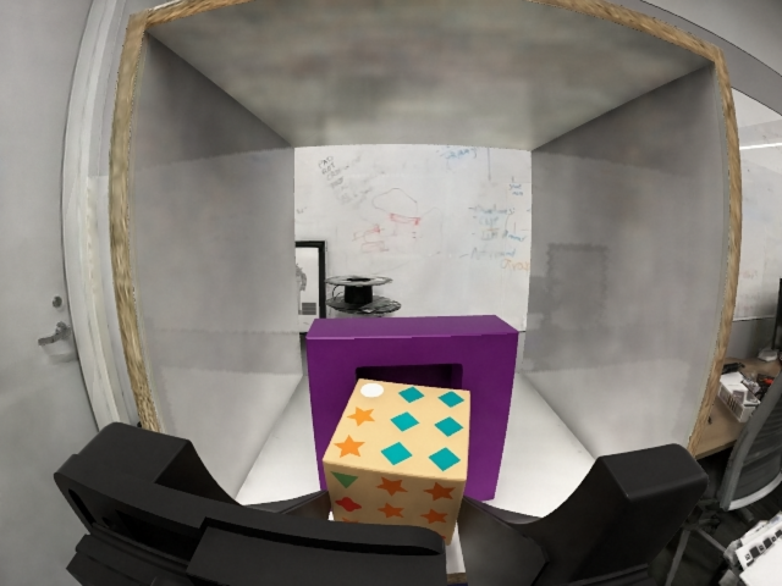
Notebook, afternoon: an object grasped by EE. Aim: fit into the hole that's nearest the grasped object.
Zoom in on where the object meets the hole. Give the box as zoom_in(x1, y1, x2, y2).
zoom_in(300, 300, 550, 550)
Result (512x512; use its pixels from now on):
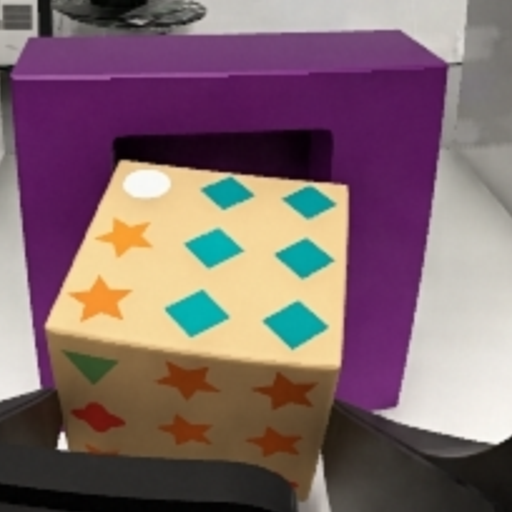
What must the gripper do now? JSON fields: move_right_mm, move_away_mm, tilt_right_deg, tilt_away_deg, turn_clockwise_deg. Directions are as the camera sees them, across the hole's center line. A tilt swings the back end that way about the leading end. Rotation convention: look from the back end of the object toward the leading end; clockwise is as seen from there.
{"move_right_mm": 0.0, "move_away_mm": 0.6, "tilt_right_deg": 18, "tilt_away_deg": -9, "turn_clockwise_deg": -1}
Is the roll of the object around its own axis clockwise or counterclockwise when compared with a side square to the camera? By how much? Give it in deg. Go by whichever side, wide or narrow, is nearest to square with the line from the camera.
Counterclockwise, 6 degrees
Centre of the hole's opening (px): (222, 230)
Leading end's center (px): (228, 253)
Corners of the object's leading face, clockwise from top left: (120, 156), (348, 181), (321, 332), (128, 307)
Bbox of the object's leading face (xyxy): [120, 156, 348, 332]
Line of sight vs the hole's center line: 31 degrees
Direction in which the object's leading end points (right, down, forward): [0.19, -0.38, 0.90]
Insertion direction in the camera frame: [-0.08, -0.19, 0.98]
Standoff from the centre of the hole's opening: 13.3 mm
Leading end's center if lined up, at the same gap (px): (228, 254)
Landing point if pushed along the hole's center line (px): (222, 229)
